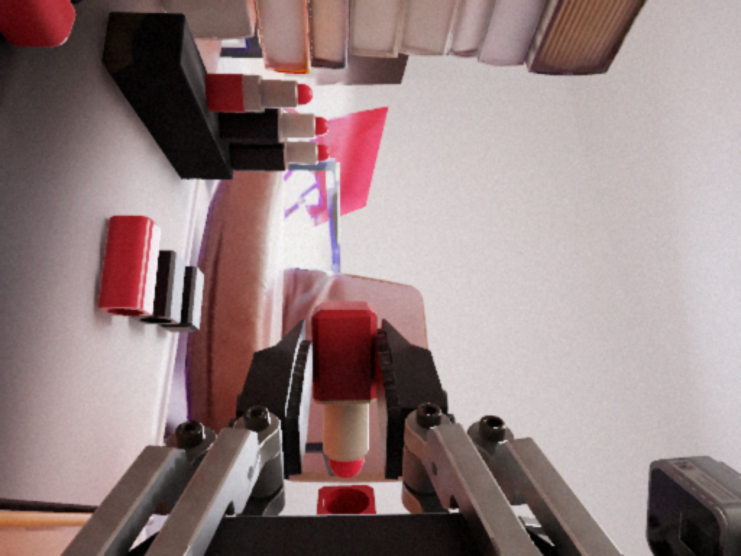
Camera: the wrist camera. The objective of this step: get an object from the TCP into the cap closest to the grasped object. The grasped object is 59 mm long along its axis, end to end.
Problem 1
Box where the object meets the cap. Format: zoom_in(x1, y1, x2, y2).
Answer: zoom_in(250, 336, 470, 556)
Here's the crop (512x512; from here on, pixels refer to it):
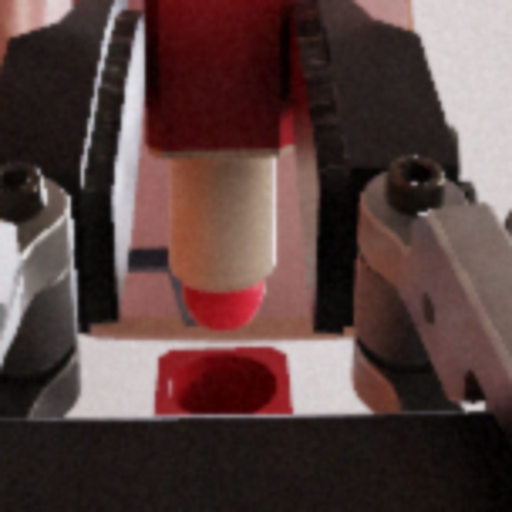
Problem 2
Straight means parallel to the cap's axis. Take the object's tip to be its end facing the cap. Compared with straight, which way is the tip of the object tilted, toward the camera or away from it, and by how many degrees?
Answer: Toward the camera, 2°
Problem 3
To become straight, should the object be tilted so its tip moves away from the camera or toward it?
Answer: It should be tilted so its tip moves away from the camera.
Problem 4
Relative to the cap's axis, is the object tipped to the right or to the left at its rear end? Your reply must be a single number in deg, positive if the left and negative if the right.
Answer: 0
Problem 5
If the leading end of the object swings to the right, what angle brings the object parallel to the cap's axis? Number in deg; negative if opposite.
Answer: 0
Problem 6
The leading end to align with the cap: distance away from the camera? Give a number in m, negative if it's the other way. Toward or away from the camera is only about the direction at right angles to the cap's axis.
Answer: +0.0044
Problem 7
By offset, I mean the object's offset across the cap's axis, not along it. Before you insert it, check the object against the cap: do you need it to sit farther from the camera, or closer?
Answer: Farther
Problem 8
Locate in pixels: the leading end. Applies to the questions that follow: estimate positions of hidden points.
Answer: (223, 324)
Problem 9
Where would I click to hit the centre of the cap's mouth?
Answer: (223, 385)
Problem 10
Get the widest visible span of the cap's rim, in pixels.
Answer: 109 px
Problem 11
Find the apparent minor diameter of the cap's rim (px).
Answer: 64 px
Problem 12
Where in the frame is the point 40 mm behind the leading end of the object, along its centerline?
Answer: (220, 61)
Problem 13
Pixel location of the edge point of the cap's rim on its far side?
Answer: (223, 354)
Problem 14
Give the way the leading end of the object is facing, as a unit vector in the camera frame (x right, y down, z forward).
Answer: [0.00, 0.99, 0.13]
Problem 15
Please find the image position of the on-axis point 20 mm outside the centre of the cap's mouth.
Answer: (222, 263)
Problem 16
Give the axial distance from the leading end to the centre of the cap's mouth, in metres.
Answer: 0.0127 m
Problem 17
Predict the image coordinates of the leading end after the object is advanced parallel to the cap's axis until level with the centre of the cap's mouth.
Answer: (223, 402)
